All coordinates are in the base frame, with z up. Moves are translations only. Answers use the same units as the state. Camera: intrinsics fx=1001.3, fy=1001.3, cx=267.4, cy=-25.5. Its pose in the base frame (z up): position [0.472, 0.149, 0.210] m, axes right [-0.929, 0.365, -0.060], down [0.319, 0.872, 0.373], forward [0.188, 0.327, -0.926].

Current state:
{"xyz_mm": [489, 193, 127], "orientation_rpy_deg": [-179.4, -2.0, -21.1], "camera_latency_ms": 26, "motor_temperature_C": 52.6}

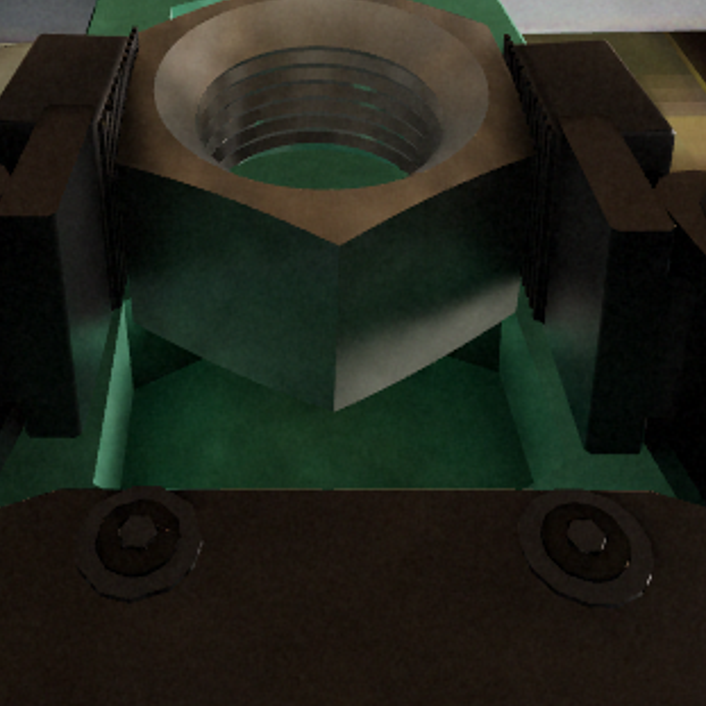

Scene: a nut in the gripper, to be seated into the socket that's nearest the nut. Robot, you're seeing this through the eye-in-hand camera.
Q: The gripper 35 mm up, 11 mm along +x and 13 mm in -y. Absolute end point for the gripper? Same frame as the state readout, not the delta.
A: [500, 180, 162]
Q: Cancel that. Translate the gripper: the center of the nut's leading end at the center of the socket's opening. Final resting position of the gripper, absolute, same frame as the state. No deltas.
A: [491, 200, 136]
